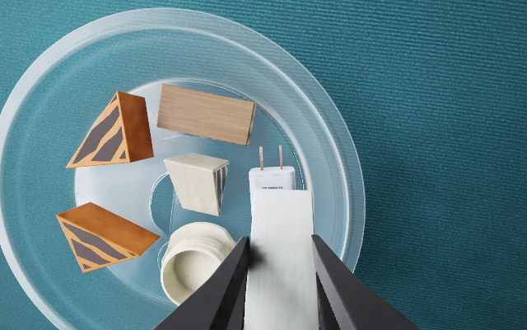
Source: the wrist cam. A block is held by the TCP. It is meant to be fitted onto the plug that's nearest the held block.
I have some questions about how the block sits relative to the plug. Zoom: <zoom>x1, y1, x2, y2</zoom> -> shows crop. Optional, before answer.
<zoom>170, 130, 370, 330</zoom>
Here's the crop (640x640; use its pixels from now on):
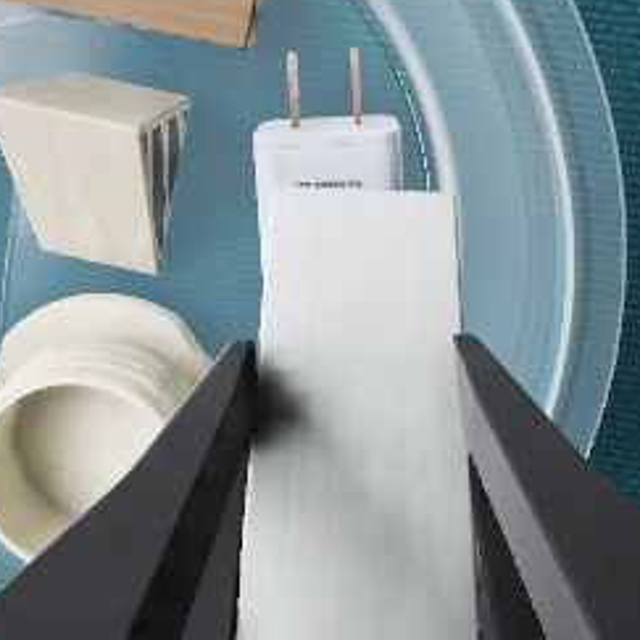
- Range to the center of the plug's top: 14.9 cm
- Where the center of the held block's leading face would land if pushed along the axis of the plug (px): (354, 252)
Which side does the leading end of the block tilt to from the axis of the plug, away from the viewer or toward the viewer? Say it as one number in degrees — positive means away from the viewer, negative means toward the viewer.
-3.9
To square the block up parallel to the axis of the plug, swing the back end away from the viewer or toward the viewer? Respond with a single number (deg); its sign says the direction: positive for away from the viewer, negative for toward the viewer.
-3.9
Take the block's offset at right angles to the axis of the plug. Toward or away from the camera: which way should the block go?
Toward the camera
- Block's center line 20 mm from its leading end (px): (360, 386)
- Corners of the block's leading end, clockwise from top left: (272, 183), (455, 191), (436, 435), (267, 425)
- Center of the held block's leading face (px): (357, 313)
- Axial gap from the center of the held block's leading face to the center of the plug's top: 28.8 mm
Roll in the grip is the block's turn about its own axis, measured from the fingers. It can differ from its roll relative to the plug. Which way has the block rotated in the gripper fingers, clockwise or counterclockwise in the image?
Clockwise
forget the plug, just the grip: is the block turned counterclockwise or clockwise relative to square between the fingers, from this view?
clockwise
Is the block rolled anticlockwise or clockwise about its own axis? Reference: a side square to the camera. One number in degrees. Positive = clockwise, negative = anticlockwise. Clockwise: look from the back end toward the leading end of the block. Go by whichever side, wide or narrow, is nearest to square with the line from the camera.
5.1
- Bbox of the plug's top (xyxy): [257, 129, 402, 348]
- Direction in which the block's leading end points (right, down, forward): [0.05, -0.22, 0.97]
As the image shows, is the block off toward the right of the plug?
Yes
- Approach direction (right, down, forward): [0.06, -0.15, 0.99]
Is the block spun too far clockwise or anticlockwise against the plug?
clockwise
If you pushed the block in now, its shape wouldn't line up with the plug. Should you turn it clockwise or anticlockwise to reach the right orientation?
Turn it anticlockwise.
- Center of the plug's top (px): (331, 241)
